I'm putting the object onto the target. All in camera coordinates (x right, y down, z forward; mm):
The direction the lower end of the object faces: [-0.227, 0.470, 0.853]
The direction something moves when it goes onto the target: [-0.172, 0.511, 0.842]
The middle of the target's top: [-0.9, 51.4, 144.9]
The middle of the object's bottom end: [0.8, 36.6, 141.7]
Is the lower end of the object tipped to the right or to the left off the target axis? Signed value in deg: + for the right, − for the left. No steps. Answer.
-3
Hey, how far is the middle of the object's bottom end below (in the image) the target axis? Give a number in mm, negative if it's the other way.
-10.9
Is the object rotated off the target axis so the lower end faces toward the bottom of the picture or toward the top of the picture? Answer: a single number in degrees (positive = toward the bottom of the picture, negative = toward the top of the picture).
-2
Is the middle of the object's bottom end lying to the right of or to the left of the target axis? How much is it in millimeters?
left, 0.1 mm
